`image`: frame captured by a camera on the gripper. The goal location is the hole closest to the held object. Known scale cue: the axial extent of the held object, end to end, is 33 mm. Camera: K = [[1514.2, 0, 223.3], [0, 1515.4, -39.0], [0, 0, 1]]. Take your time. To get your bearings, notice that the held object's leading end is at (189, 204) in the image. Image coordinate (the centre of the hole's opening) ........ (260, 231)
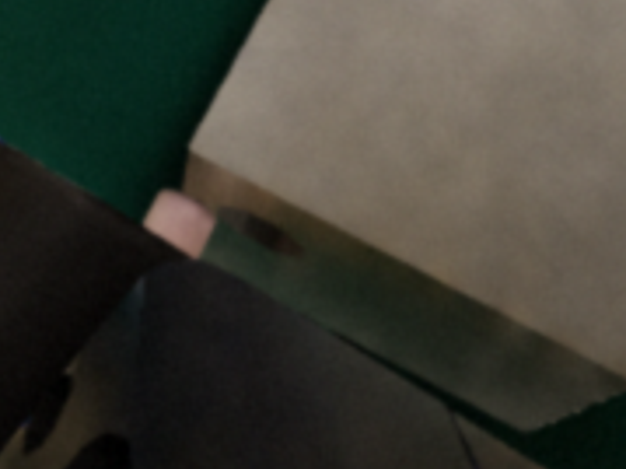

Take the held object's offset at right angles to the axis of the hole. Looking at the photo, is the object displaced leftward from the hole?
Yes
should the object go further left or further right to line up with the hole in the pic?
further right
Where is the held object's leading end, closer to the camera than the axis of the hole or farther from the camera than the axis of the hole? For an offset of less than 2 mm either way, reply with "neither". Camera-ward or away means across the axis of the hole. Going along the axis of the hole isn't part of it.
closer
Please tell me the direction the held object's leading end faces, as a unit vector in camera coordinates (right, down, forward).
[0.43, -0.80, 0.42]
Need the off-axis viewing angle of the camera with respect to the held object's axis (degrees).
73.9
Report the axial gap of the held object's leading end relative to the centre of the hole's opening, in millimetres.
1.6
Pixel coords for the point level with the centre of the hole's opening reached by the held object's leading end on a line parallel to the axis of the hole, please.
(198, 187)
